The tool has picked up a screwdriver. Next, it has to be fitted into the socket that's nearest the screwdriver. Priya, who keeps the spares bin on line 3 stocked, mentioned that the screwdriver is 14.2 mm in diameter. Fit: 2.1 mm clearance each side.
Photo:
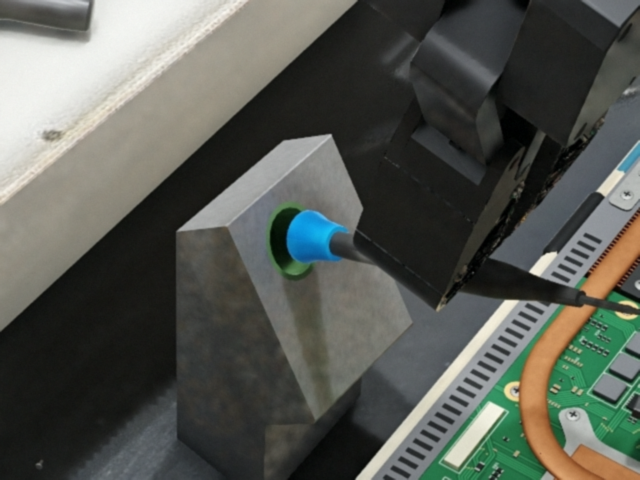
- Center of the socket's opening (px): (292, 241)
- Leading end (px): (302, 235)
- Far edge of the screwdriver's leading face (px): (321, 234)
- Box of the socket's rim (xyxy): [269, 207, 315, 274]
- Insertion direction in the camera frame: [-0.75, 0.08, 0.66]
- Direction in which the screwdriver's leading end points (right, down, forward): [-0.70, -0.16, 0.69]
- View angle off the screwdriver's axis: 46°
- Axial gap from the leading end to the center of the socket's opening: 4.9 mm
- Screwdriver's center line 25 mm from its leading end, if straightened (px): (372, 228)
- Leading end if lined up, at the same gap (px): (306, 239)
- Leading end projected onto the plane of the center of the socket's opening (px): (289, 237)
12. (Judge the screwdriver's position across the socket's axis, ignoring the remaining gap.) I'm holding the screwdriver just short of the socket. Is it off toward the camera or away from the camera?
It's off toward the camera.
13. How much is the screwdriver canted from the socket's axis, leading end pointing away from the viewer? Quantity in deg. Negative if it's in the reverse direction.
4
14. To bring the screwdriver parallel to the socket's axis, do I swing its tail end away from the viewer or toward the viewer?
Away
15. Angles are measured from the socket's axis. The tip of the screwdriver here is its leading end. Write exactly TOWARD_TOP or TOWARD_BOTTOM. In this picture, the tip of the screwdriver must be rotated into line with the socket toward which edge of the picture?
TOWARD_BOTTOM
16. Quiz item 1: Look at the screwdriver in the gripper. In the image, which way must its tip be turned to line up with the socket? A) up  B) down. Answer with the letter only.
B
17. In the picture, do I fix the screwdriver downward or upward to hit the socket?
Fix it downward in the picture.
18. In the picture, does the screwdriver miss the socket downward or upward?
It misses upward in the picture.
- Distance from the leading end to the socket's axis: 1.6 mm
